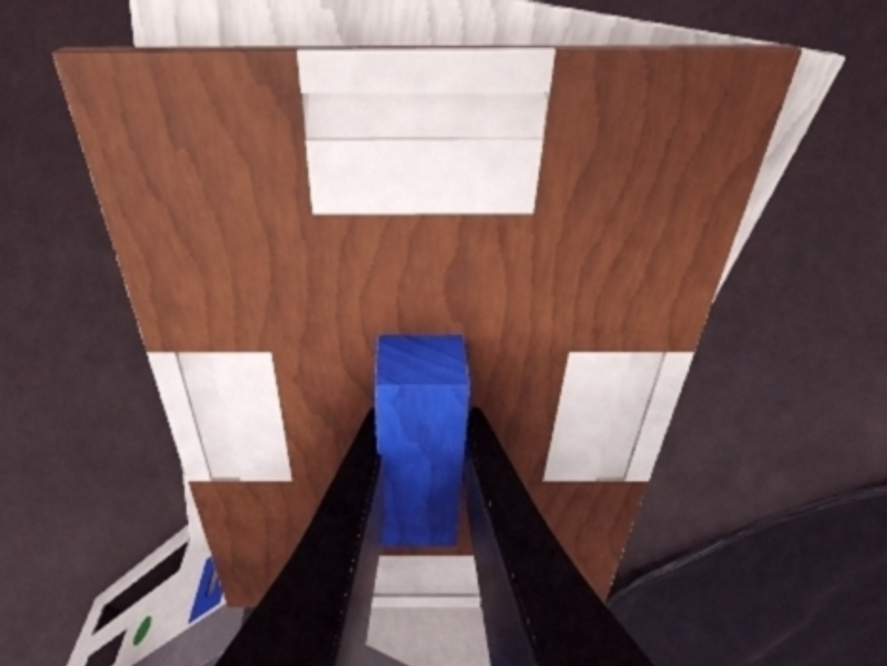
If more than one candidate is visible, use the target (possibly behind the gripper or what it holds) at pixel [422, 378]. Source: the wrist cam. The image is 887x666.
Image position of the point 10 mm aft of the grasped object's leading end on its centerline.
(419, 442)
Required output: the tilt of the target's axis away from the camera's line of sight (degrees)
39°
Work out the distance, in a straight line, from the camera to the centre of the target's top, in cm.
12.8 cm
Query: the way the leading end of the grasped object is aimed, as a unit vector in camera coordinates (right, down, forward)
[0.00, -0.60, 0.80]
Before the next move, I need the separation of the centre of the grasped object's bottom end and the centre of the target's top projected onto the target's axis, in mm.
3.0 mm
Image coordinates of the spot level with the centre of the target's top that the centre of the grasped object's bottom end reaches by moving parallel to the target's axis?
(417, 400)
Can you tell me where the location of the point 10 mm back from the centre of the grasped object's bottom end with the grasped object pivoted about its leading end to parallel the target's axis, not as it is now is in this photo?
(419, 443)
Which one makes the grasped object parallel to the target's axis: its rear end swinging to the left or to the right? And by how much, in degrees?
0°
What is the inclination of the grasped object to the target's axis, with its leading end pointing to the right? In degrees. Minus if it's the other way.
0
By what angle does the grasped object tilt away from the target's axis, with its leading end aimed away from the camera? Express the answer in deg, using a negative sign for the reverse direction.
+1
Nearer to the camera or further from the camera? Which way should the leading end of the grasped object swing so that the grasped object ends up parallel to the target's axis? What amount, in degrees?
nearer, 1°
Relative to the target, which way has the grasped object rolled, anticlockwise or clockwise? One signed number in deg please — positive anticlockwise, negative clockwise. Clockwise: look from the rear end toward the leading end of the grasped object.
+8
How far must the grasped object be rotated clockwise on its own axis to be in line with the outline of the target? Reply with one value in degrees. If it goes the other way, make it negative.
+8
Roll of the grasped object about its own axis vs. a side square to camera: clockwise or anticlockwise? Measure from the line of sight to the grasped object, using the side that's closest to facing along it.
clockwise
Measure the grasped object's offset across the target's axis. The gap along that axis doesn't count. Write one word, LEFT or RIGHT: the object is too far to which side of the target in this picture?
LEFT
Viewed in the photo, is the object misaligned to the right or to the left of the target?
Left
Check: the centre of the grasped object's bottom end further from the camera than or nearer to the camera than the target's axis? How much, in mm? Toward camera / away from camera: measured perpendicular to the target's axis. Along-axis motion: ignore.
further, 6.2 mm
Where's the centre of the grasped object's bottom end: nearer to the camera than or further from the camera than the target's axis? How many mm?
further, 6.2 mm
